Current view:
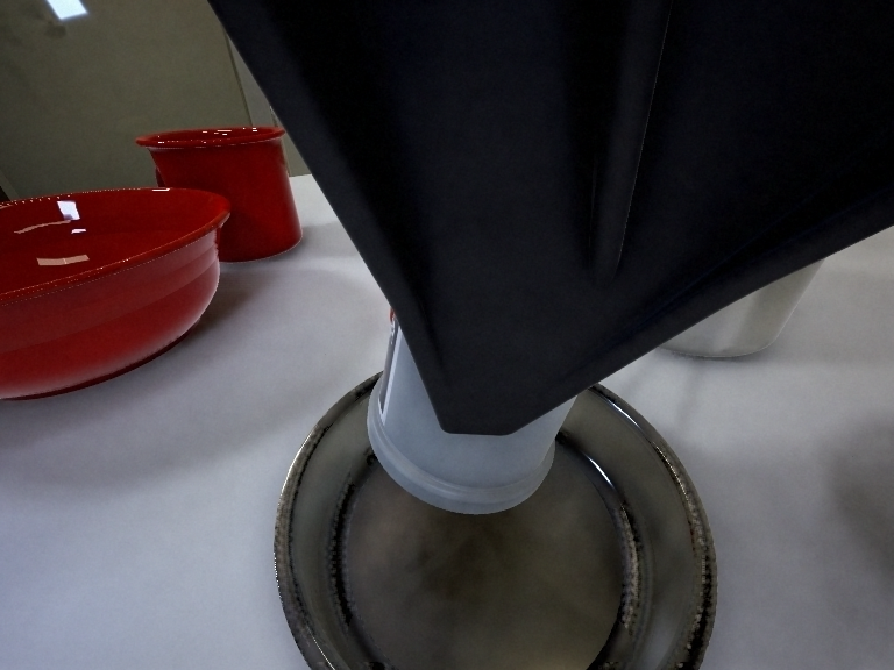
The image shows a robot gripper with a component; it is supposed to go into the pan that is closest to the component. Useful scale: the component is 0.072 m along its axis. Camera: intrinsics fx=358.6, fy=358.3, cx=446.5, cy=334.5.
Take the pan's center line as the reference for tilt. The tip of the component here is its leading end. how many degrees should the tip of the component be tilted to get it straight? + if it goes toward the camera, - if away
+2°
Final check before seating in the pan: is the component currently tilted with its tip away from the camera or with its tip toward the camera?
It is tilted with its tip 2° away from the camera.
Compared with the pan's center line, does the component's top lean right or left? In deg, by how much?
12 deg right
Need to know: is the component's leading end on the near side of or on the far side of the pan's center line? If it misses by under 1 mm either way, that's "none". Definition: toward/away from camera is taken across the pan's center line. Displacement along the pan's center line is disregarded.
far side
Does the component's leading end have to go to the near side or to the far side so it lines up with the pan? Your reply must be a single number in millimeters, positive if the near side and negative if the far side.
7.2
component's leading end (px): (458, 426)
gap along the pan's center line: 6.3 mm
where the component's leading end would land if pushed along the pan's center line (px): (458, 442)
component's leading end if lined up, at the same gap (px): (485, 451)
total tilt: 13 deg
